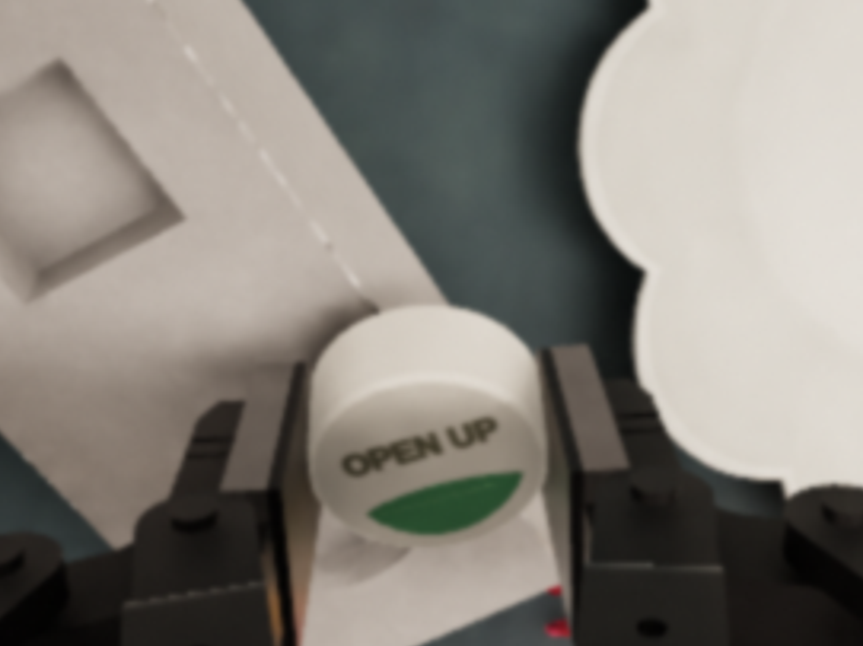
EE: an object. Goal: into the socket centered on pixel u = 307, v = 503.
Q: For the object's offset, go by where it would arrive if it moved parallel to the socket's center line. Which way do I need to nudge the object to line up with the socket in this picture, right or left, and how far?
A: Left, 16.6 mm

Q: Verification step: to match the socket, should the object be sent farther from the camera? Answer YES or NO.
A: YES

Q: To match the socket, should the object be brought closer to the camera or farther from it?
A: Farther

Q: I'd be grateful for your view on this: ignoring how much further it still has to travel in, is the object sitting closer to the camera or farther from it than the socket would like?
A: closer

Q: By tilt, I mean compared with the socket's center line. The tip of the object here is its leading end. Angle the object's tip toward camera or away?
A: away

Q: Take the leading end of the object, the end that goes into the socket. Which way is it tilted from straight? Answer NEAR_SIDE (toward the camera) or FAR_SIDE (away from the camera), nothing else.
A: NEAR_SIDE

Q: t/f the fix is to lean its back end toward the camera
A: true
